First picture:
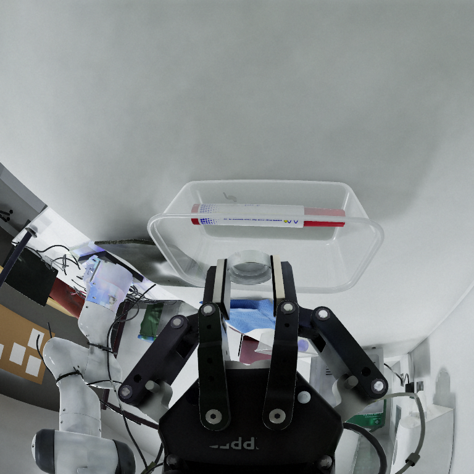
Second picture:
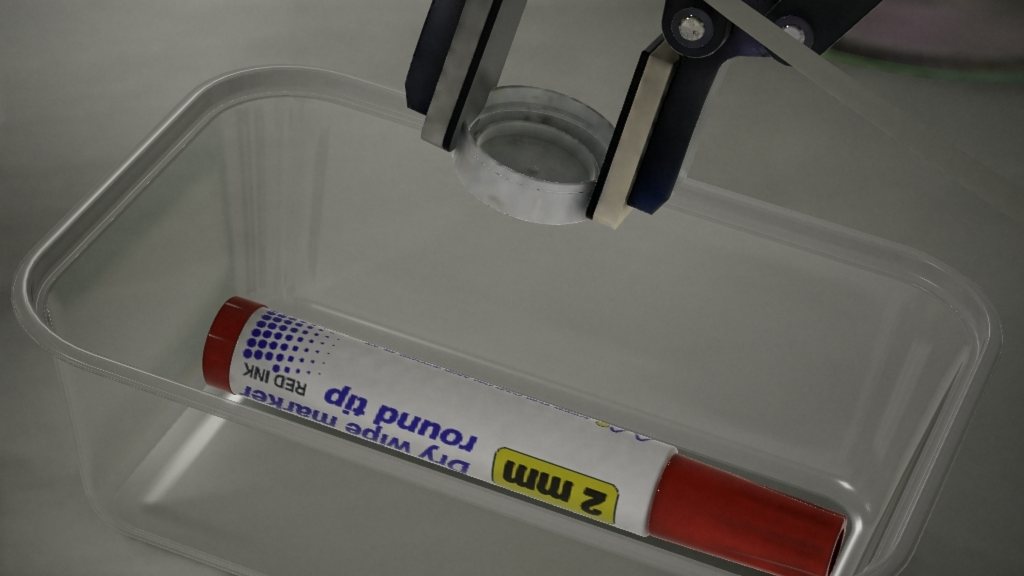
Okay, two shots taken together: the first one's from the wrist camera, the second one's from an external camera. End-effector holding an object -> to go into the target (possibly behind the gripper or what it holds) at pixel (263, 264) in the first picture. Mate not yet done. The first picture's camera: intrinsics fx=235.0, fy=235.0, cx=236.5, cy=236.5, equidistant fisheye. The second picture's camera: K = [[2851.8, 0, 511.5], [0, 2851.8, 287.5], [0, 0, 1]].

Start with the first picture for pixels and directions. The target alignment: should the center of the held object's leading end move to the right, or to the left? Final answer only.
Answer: Right
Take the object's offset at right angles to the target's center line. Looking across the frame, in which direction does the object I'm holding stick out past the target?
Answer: To the left.
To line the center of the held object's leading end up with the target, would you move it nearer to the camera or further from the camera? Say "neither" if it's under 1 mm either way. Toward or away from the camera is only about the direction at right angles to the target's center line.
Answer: Further
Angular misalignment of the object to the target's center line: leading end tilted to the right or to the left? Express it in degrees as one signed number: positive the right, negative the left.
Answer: -7.4
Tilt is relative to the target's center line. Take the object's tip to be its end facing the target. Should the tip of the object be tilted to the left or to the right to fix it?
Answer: The tip should be tilted to the right.
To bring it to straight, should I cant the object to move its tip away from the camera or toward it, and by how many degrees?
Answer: Tip toward the camera, 2.0°
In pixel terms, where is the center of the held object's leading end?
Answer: (249, 262)
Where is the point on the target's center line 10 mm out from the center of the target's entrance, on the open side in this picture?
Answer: (262, 275)
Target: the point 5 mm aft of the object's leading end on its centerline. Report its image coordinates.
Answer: (249, 268)
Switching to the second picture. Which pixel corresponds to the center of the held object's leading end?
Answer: (531, 174)
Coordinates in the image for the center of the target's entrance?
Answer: (519, 299)
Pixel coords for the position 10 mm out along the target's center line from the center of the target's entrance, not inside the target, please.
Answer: (525, 256)
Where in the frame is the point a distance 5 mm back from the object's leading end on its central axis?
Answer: (537, 154)
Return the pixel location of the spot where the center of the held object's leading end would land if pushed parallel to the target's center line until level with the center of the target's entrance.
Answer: (524, 225)
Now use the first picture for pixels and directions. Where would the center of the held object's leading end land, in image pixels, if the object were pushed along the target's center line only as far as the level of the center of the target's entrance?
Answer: (251, 247)
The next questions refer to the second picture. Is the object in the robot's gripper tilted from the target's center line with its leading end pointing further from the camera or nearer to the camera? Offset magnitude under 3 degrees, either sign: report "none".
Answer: none
